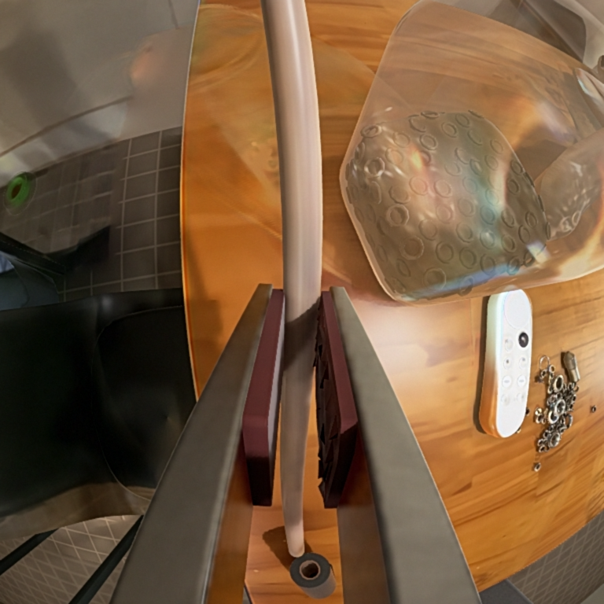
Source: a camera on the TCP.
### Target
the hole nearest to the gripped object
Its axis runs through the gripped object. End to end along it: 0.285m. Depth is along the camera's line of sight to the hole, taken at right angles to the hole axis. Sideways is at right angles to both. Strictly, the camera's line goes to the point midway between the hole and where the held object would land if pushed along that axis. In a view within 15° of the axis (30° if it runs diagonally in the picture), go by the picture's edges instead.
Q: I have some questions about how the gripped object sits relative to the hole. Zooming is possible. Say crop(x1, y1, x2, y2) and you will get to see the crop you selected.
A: crop(240, 500, 340, 600)
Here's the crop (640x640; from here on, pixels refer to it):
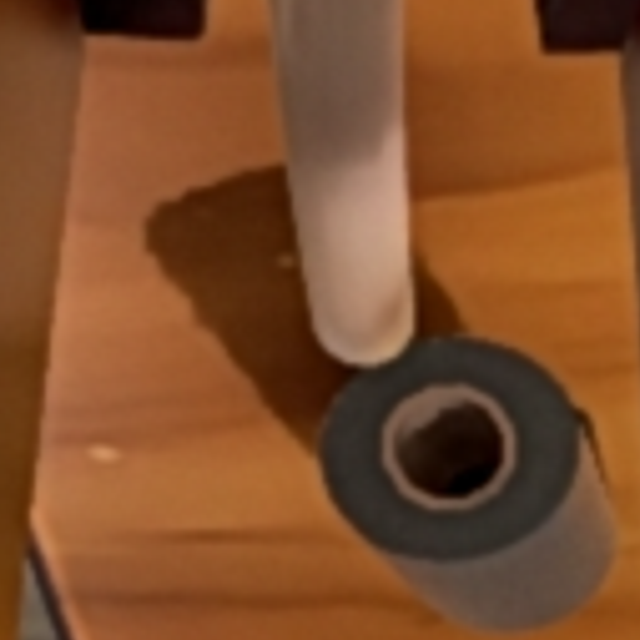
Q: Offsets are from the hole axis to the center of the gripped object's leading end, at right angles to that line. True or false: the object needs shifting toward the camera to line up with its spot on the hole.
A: True
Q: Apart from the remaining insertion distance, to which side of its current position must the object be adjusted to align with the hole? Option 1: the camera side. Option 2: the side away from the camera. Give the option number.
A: 1
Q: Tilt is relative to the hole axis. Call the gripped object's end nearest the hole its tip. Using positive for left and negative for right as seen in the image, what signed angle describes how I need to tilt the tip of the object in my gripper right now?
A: -7°
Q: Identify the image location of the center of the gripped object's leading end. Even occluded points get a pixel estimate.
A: (363, 321)
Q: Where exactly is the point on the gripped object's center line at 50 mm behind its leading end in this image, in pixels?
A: (343, 113)
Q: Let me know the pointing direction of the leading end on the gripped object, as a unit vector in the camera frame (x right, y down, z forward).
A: [0.01, 0.90, 0.43]
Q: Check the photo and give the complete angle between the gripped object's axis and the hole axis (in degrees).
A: 8 deg
